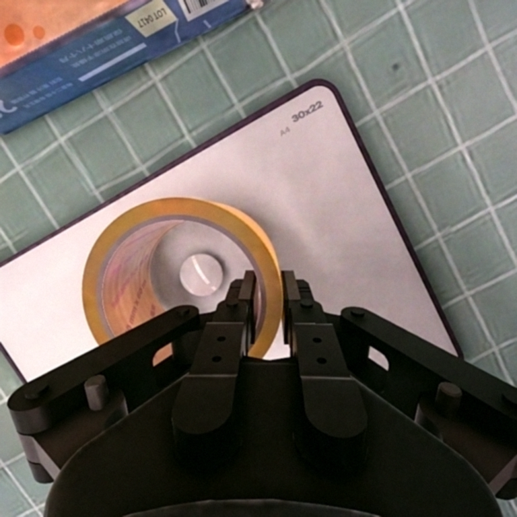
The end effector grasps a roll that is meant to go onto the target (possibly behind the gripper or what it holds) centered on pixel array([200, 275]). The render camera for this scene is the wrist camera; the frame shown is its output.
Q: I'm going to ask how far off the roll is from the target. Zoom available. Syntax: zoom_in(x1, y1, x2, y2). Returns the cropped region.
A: zoom_in(130, 150, 350, 370)
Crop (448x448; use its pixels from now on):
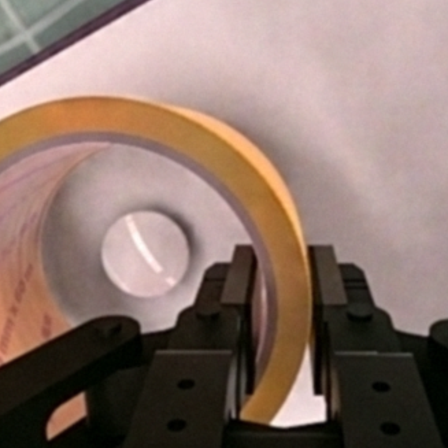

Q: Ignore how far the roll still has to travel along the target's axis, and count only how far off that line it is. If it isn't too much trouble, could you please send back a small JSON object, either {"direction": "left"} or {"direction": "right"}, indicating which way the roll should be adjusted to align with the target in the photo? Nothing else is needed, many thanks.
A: {"direction": "left"}

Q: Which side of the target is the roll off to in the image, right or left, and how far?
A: Right, 4.8 mm

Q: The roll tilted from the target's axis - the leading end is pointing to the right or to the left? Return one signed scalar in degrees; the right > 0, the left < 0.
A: 0

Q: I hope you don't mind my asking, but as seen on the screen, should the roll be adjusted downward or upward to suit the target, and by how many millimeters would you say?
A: Downward, 0.9 mm

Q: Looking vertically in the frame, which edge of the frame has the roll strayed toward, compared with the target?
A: The top edge

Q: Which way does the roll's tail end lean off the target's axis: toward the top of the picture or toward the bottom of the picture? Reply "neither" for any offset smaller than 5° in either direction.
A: neither

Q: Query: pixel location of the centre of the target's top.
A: (142,256)

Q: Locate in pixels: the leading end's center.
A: (155,255)

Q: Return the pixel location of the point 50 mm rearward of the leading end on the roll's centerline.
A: (111,299)

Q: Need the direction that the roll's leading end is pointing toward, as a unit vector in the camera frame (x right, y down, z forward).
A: [0.04, -0.16, 0.99]

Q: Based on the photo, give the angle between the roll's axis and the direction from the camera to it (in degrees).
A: 17°

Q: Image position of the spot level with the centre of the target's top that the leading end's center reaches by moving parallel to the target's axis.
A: (157,253)

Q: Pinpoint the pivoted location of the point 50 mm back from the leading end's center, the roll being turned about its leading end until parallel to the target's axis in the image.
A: (111,297)
